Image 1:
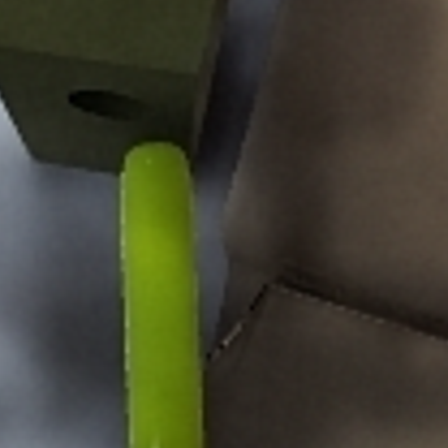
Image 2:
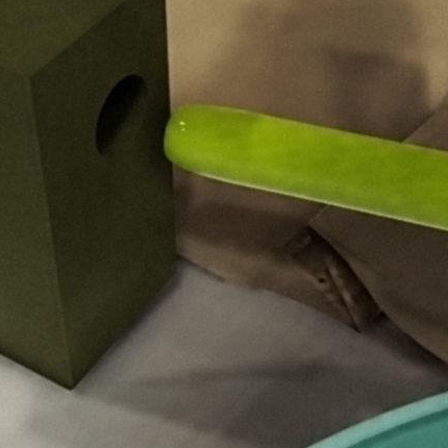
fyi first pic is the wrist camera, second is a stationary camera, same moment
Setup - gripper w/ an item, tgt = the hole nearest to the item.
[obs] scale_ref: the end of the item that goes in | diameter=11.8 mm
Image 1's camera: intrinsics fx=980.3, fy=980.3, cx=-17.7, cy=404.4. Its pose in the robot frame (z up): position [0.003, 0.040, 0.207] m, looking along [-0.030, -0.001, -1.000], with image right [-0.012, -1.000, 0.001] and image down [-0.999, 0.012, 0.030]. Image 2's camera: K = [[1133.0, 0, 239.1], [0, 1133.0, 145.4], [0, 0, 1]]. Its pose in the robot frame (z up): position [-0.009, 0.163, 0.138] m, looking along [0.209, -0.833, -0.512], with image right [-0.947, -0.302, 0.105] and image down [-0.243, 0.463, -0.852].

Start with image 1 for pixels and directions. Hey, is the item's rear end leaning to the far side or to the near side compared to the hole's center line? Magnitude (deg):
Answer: 0°

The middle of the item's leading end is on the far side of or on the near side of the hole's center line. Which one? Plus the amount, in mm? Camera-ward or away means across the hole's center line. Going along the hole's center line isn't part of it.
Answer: Far side, 6.2 mm

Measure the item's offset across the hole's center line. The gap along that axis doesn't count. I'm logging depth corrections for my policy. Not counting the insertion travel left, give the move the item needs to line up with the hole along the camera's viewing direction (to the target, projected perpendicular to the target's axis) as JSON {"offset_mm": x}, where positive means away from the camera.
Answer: {"offset_mm": -6.2}

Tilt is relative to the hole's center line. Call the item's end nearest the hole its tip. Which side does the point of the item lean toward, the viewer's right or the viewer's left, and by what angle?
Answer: The viewer's left, 15°

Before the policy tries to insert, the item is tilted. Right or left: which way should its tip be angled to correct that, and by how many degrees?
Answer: Right, 15 degrees

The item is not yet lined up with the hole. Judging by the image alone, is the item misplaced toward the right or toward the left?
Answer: Toward the right
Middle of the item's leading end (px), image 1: (154, 147)
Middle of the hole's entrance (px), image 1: (110, 105)
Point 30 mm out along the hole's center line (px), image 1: (71, 291)
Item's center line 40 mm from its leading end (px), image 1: (165, 390)
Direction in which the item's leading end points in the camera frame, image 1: [-0.05, -1.00, 0.00]
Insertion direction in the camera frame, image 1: [0.21, -0.98, -0.03]
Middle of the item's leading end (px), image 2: (169, 132)
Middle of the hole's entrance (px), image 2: (122, 116)
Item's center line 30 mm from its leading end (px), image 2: (350, 170)
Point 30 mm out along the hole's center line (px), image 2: (291, 184)
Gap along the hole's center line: 3.6 mm
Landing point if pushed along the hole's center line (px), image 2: (151, 125)
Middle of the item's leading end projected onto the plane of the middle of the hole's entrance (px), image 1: (158, 126)

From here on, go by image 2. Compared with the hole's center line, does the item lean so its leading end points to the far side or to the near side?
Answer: Near side
